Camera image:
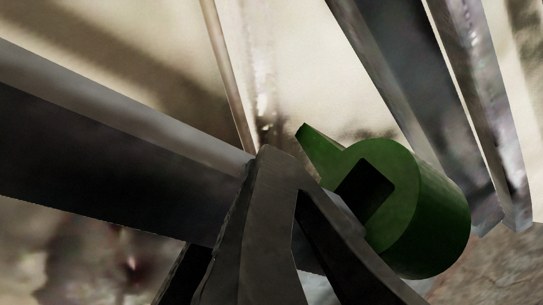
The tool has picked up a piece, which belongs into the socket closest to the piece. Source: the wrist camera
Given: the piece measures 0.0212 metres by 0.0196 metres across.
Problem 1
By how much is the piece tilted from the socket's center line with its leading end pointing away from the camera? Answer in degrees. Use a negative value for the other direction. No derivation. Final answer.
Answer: 1
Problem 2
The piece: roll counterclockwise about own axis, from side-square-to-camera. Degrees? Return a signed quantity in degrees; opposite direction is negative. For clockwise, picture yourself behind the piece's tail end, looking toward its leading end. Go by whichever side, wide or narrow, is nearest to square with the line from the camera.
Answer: -31
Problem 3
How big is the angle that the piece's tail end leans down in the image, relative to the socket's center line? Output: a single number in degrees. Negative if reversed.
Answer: 1
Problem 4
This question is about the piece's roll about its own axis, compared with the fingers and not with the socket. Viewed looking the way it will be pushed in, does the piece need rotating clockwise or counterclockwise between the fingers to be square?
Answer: clockwise
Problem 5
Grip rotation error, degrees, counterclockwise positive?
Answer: +15°
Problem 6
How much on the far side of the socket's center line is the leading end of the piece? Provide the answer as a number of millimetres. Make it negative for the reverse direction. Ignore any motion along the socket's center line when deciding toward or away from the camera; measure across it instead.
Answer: 0.1
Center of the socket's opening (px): (357,194)
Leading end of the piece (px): (332,234)
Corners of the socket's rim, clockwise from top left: (362,156), (396,187), (353,237), (326,200)
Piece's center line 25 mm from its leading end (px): (275,213)
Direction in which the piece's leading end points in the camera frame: [0.78, 0.38, 0.49]
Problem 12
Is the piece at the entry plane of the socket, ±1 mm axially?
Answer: No
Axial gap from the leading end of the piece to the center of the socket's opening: 4.1 mm
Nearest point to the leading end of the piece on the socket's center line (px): (350,190)
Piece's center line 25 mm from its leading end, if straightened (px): (274,212)
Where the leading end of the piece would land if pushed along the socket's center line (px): (340,237)
